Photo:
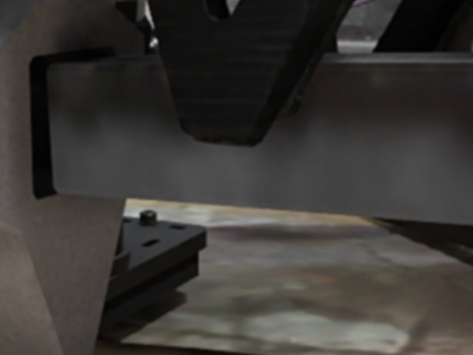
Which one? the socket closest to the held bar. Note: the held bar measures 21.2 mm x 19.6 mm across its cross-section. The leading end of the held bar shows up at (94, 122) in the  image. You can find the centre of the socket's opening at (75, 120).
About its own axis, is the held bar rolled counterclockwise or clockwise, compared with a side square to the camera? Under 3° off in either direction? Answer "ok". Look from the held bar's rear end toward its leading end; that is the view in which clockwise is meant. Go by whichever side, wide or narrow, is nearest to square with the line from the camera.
Counterclockwise
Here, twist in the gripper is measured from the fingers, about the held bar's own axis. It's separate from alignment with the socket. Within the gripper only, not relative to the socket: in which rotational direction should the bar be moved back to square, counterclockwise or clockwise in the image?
Clockwise
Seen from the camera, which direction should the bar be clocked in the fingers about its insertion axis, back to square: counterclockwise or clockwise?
clockwise
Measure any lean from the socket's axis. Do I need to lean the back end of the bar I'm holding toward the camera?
No.
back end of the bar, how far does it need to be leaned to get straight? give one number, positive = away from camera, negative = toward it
+5.5°
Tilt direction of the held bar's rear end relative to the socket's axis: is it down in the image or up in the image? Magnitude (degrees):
Up, 2.5°
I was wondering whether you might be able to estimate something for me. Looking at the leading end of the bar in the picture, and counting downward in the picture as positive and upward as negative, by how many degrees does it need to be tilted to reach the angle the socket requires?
-2.5°
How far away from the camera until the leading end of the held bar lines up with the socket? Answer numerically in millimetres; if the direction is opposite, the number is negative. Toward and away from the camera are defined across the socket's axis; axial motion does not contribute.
-2.7
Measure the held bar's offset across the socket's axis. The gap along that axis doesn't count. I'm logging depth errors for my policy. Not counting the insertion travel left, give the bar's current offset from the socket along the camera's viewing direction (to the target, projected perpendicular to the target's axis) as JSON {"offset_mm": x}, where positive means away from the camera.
{"offset_mm": 2.7}
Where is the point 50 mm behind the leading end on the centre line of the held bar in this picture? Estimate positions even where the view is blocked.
(382, 131)
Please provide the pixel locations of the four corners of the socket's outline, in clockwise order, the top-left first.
(28, 57), (115, 44), (117, 176), (33, 201)
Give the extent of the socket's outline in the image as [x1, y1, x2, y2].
[28, 44, 117, 201]
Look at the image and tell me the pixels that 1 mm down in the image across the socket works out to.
6.4
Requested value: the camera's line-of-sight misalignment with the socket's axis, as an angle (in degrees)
55.2°
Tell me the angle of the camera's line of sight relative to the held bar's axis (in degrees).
50.5°
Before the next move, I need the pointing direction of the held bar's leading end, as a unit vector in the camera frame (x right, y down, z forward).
[-0.79, -0.10, 0.60]
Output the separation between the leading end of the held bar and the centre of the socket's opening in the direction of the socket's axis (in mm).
1.7 mm
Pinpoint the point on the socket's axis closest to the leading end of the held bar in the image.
(84, 121)
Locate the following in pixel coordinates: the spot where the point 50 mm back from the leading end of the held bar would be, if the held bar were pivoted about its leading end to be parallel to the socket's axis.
(395, 149)
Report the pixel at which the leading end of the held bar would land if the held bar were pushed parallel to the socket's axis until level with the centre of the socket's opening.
(85, 121)
